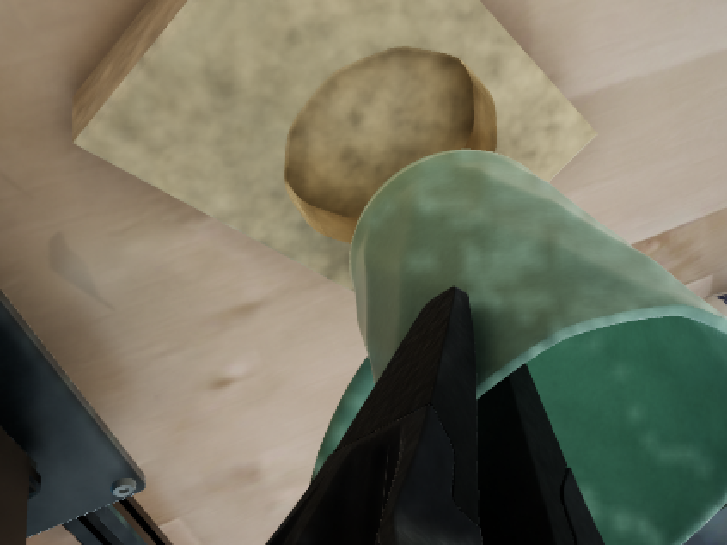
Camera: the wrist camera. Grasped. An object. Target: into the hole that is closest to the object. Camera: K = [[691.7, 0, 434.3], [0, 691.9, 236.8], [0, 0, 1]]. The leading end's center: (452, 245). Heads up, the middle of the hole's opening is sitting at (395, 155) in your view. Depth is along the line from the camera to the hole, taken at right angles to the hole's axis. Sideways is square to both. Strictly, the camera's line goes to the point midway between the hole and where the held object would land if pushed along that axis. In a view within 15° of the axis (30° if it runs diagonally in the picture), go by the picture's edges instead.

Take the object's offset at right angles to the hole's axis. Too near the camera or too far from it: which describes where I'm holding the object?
Too far from it.
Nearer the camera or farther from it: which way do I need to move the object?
Nearer the camera.
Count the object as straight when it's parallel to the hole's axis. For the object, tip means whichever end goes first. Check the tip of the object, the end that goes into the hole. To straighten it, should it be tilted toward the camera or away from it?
Toward the camera
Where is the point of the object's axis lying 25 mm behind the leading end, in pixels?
(477, 285)
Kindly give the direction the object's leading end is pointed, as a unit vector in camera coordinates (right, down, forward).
[-0.29, -0.48, 0.83]
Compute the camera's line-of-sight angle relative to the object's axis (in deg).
35
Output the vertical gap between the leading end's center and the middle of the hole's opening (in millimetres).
19.8
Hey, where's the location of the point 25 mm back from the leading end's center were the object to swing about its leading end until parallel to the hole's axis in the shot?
(484, 293)
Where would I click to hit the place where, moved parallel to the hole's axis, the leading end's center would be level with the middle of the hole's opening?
(430, 211)
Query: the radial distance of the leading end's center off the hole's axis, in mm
28.4
